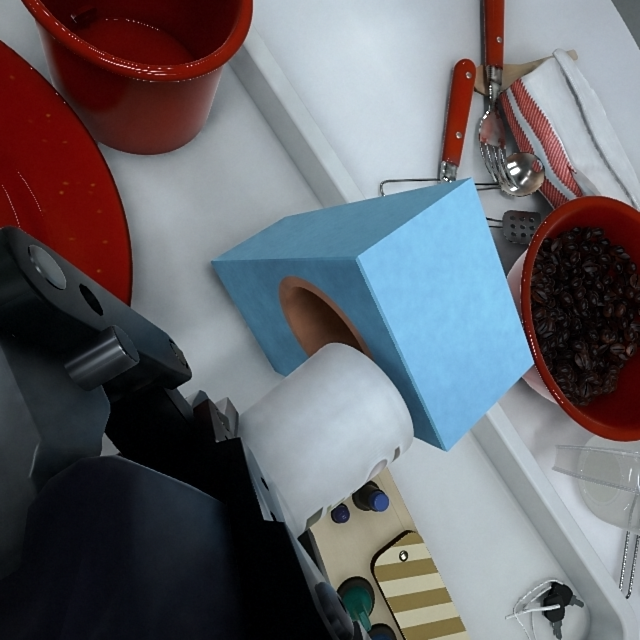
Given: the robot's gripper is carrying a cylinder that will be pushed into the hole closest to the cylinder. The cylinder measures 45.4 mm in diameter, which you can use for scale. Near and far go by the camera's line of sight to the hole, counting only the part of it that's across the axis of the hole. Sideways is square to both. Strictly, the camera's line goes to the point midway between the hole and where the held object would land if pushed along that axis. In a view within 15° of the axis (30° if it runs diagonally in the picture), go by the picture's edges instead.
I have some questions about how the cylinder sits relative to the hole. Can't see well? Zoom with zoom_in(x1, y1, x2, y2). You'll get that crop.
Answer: zoom_in(190, 180, 570, 560)
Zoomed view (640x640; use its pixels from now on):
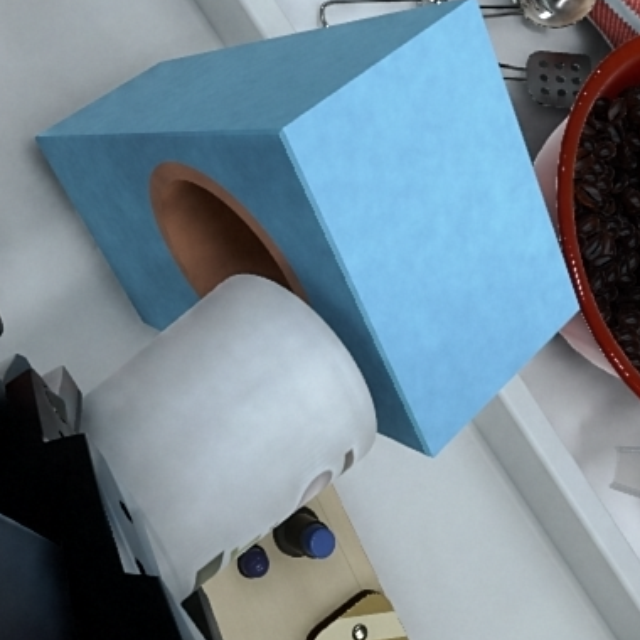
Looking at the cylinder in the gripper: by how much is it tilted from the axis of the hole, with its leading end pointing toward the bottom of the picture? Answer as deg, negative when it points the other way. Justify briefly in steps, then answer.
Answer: Leading end at (291,367)
30 mm back along its center line: (181,455)
If it were straight, that would be at (180,462)
The difference has a component of 5.8 px toward the top of the picture
At about 5.3 px/mm, that's 5.8 / 5.3 = 1.1 mm
Its rear end leans asin(1.1 / 30) = 2° that way, so its leading end points toward the bottom of the picture
=> 2
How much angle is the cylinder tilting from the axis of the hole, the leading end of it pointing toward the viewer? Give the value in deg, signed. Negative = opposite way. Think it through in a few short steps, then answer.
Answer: Leading end at (291,367)
30 mm back along its center line: (181,455)
If it were straight, that would be at (180,462)
The difference has a component of 3.5 px toward the viewer
At about 1.0 px/mm, that's 3.5 / 1.0 = 3.5 mm
Its rear end leans asin(3.5 / 30) = 7° that way, so its leading end points away from the viewer
=> -7
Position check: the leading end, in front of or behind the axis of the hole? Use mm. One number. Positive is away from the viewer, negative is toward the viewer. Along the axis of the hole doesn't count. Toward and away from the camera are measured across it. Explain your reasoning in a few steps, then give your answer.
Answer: Leading end at (291,367), hole at (228,270)
Gap along the axis ≈ 6.2 mm
Pushed straight in, it lands at (312,349)
Its miss has a component of 15.8 px toward the viewer
Scale that way ≈ 1.7 px/mm
Offset = 15.8 / 1.7 = 9.3 mm
=> -9.3
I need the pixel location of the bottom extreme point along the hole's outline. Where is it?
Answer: (296,355)
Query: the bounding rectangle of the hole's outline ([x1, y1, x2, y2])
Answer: [161, 179, 305, 357]
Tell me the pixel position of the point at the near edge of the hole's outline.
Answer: (258,236)
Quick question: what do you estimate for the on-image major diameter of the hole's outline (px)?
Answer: 215
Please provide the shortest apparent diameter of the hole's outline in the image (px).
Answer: 78
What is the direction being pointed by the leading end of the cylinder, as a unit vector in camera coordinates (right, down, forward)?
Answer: [0.74, -0.48, 0.48]
